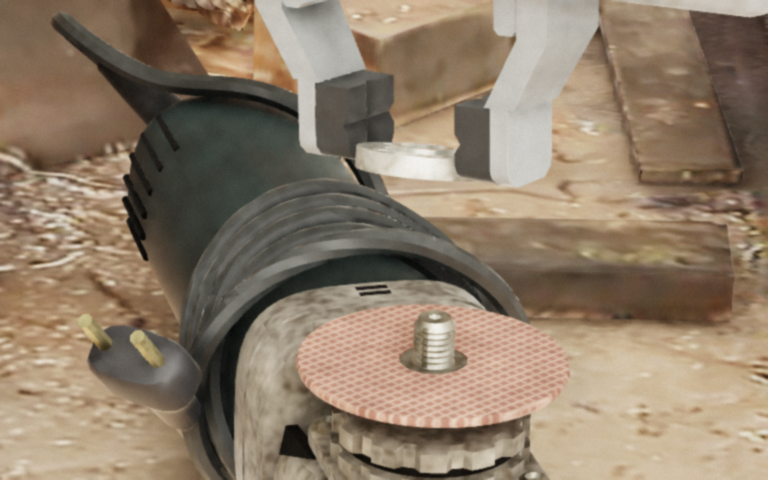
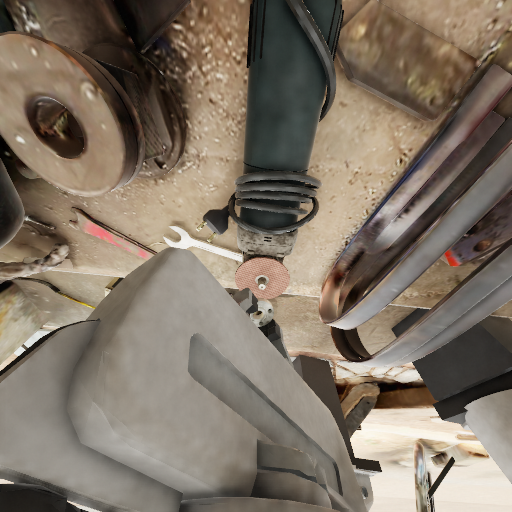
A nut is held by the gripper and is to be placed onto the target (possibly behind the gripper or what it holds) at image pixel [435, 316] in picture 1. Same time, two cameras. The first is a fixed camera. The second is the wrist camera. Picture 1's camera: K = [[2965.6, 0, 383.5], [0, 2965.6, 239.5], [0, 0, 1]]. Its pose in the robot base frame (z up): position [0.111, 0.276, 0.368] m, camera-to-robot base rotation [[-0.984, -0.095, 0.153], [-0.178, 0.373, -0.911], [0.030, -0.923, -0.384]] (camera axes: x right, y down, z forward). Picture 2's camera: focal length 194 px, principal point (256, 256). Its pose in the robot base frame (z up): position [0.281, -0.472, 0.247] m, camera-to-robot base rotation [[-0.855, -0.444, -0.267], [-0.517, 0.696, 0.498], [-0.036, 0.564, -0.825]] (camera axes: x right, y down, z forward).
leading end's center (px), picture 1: (420, 172)
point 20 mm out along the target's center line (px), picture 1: (438, 237)
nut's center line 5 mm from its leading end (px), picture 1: (422, 150)
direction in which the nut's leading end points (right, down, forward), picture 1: [-0.09, 0.99, 0.13]
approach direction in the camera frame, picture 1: [-0.03, 0.92, 0.38]
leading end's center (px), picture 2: (257, 310)
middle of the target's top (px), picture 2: (262, 286)
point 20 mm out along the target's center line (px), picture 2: (261, 300)
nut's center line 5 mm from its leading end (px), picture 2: (258, 314)
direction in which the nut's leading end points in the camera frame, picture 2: [-0.12, -0.36, 0.92]
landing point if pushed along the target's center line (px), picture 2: (258, 285)
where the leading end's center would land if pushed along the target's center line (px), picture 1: (415, 315)
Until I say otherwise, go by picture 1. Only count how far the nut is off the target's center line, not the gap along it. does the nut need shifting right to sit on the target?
yes
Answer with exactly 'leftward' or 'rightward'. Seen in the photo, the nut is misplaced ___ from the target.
leftward
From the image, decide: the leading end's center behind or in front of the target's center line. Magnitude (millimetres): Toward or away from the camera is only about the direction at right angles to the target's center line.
0.6 mm behind
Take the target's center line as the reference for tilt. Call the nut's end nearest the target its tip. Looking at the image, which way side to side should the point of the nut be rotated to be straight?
Right
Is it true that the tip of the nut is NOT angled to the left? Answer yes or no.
no
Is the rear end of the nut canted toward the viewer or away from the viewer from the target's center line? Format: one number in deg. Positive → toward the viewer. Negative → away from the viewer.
-15.2
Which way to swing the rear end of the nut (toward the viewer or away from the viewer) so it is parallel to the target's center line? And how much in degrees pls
15.2 degrees toward
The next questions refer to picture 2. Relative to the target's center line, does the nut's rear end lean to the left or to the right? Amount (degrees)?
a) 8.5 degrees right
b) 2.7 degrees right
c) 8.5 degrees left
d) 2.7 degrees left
a
